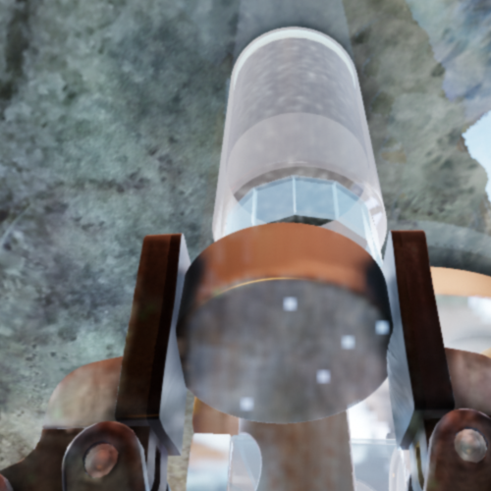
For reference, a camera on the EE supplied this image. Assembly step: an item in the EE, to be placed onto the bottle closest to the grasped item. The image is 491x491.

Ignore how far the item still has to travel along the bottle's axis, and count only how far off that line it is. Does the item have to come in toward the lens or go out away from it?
out
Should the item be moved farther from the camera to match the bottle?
Yes
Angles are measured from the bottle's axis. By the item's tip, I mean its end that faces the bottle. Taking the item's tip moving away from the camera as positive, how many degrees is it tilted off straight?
2°
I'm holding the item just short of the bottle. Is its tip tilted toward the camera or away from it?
Away from the camera.
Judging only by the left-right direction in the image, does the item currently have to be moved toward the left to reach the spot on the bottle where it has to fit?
No
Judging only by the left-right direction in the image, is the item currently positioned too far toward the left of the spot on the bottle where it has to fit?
Yes
